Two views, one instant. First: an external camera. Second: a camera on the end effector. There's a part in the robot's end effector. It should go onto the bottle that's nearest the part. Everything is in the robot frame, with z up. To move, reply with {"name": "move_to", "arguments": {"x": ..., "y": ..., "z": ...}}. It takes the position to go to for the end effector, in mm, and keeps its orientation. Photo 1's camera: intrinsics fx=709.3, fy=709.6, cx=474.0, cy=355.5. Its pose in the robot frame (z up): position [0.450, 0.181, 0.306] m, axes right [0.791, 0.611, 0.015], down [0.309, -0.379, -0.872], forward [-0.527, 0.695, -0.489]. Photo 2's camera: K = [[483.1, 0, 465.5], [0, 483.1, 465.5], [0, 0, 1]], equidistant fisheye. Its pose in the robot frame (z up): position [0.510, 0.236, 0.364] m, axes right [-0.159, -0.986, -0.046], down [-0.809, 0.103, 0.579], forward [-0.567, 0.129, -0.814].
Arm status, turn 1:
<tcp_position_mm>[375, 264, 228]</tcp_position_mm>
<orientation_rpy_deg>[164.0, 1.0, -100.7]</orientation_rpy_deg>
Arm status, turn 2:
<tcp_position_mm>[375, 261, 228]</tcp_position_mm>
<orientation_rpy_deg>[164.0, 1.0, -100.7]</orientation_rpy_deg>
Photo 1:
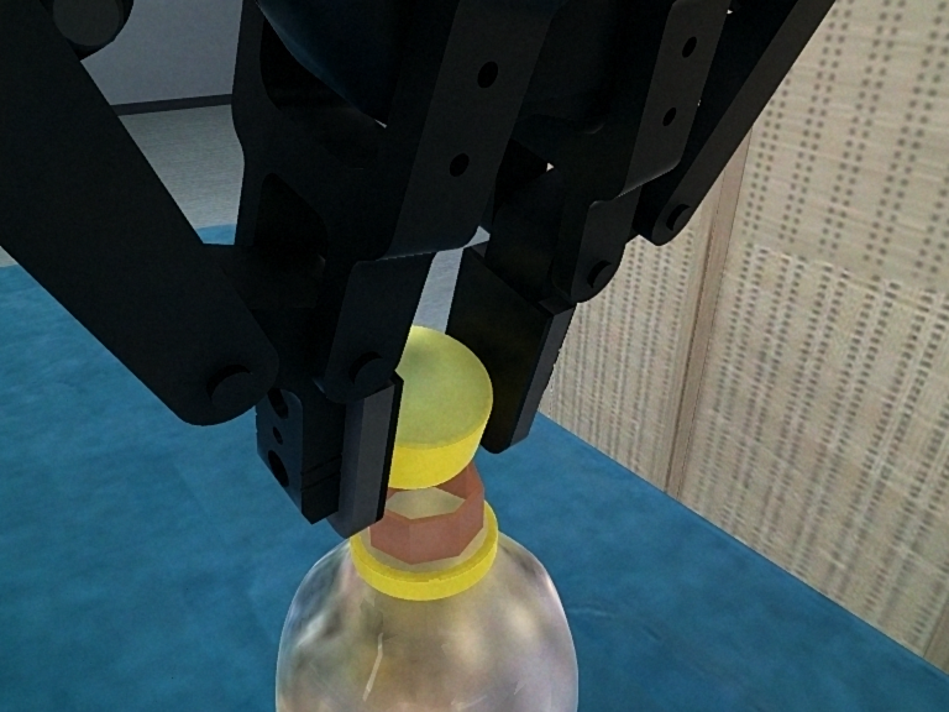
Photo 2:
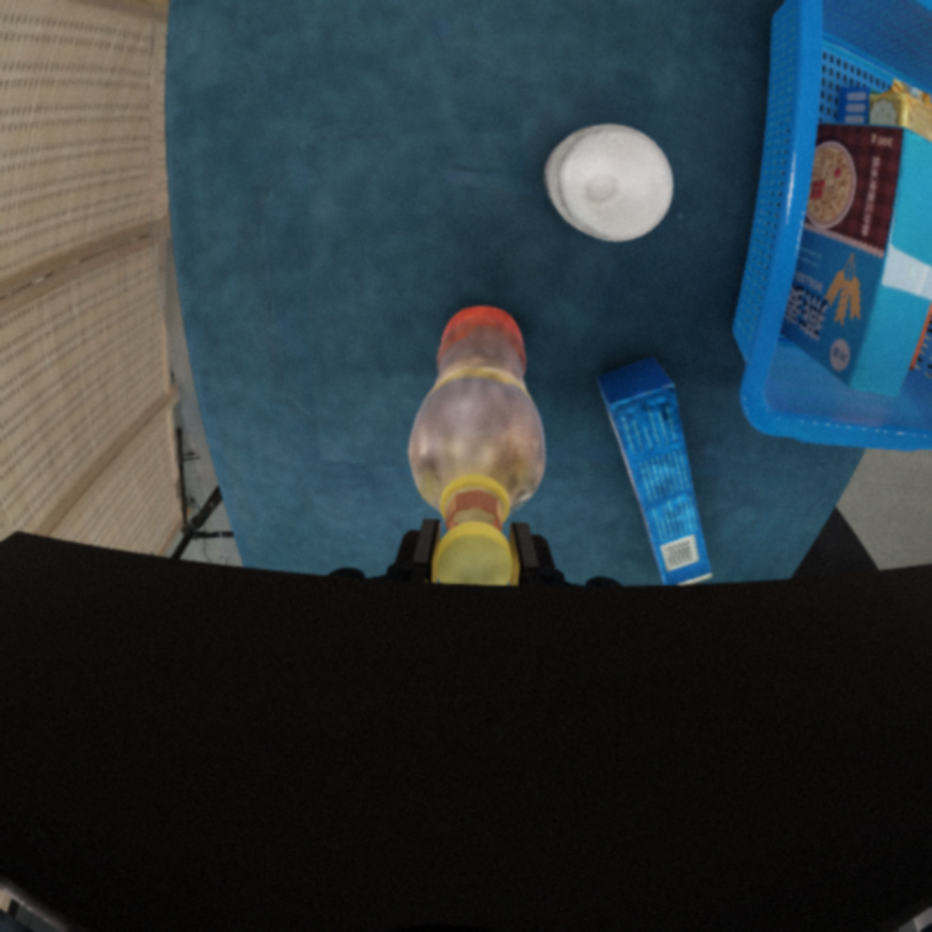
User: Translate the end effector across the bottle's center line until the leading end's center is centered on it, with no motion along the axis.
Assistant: {"name": "move_to", "arguments": {"x": 380, "y": 261, "z": 228}}
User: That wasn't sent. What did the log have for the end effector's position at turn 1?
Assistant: [375, 264, 228]
